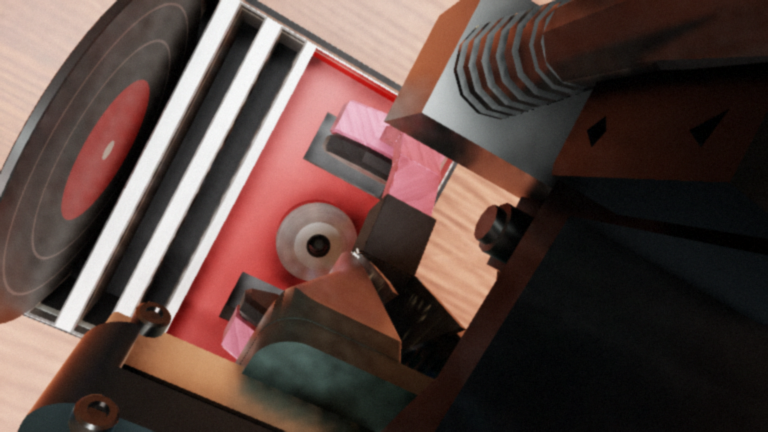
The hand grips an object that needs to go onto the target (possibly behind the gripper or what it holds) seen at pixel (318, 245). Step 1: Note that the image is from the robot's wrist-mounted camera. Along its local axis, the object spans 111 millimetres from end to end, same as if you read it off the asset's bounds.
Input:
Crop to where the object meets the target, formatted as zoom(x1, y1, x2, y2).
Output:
zoom(160, 60, 470, 370)
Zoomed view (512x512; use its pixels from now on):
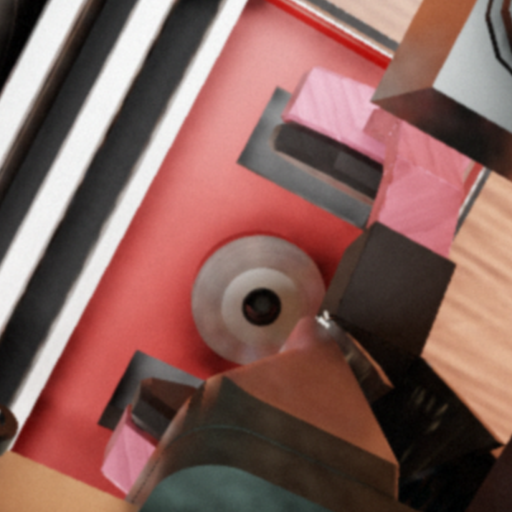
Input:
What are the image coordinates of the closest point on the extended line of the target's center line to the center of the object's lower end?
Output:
[264, 314]
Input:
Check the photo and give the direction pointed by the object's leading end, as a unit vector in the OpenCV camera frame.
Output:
[-0.20, -0.10, 0.97]
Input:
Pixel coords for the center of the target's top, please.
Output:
[261, 307]
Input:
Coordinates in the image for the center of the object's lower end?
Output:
[276, 292]
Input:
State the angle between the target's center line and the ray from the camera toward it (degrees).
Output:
14°
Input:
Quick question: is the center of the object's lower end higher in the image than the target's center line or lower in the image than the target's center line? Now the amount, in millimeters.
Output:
Higher, 5.8 mm
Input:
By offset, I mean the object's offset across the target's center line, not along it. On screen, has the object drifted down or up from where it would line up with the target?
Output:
Up
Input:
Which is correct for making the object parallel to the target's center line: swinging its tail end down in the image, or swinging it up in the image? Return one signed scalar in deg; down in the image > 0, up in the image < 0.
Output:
+4
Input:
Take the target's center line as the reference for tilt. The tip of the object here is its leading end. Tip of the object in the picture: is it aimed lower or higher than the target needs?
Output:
lower
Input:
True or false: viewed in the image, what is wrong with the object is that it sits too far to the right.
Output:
True
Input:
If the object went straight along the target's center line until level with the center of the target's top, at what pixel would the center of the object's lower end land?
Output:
[273, 286]
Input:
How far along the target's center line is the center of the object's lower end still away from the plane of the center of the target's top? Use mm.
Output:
Unclear from nearly end-on: probably 0 to 23 mm. A side view would help.
